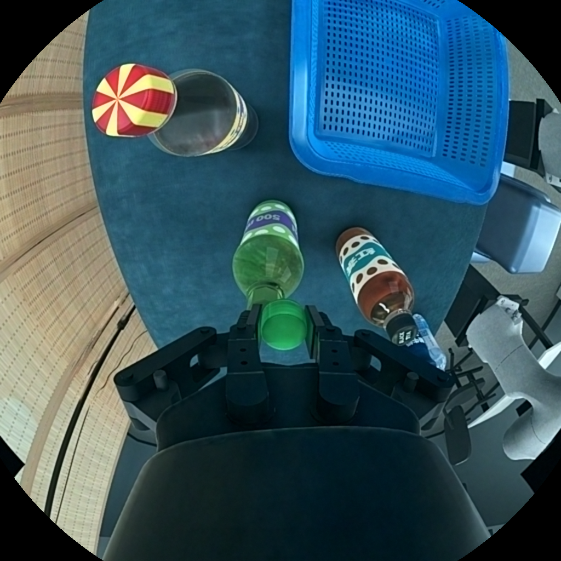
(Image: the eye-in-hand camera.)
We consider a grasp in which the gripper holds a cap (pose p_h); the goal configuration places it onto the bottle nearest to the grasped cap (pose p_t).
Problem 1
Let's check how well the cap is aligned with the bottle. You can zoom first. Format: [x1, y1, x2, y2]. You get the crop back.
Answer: [220, 240, 360, 380]
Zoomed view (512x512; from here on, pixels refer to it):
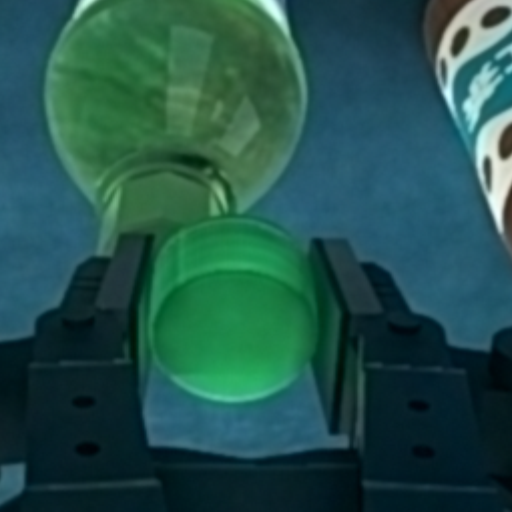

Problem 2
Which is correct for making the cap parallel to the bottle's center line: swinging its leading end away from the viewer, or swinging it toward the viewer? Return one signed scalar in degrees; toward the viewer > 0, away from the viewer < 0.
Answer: 12

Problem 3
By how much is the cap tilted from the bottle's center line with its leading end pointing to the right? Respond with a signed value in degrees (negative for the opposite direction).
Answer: 1
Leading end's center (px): (232, 284)
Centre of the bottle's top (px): (160, 266)
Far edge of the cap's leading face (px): (228, 349)
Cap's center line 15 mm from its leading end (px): (233, 329)
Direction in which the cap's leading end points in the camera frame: [0.00, -0.38, 0.93]
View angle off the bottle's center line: 43 degrees
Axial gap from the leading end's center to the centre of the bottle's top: 0.5 cm
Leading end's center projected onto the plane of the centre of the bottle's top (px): (232, 267)
